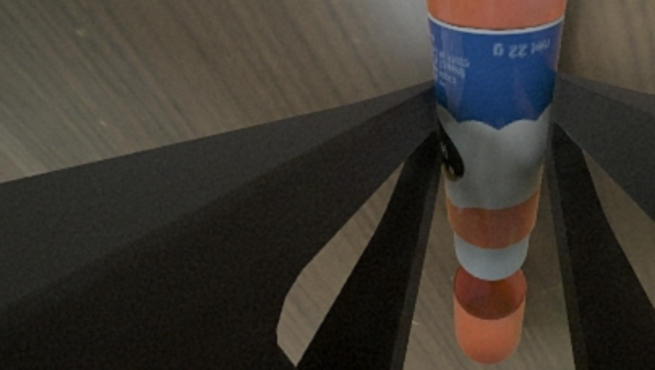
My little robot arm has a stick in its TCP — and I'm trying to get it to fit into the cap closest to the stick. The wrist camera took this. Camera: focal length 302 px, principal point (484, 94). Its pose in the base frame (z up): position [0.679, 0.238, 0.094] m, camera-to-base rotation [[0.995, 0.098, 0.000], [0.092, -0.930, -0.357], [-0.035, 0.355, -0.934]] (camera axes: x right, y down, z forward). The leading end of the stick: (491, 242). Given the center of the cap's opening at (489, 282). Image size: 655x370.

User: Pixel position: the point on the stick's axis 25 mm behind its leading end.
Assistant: (492, 192)
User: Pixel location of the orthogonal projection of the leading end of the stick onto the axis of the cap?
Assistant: (491, 234)
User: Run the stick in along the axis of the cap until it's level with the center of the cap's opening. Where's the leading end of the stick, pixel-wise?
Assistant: (489, 290)
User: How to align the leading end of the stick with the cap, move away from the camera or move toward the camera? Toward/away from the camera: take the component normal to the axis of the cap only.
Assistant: Away
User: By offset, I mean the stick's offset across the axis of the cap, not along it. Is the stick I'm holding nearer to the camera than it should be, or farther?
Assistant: It's nearer than it should be.
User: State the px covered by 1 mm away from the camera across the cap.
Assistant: 2.5
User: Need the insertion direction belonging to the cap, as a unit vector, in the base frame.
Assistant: [0.07, -1.00, 0.00]
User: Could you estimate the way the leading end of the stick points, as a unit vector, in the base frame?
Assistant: [0.08, -0.98, -0.19]
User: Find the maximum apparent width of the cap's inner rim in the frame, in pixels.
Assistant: 68
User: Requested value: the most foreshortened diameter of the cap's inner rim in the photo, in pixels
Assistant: 64
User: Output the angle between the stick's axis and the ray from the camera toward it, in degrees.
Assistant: 32.1
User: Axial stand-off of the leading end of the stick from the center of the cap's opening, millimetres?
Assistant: 22.9 mm
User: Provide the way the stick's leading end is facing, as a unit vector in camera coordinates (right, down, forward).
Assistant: [0.00, 0.85, 0.53]
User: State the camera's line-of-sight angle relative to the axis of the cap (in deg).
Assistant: 37.5
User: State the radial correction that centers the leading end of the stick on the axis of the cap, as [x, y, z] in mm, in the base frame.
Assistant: [-0.1, 0.0, -3.4]
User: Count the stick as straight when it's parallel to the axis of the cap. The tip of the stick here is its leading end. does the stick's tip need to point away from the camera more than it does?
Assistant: no
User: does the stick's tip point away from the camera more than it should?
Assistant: yes
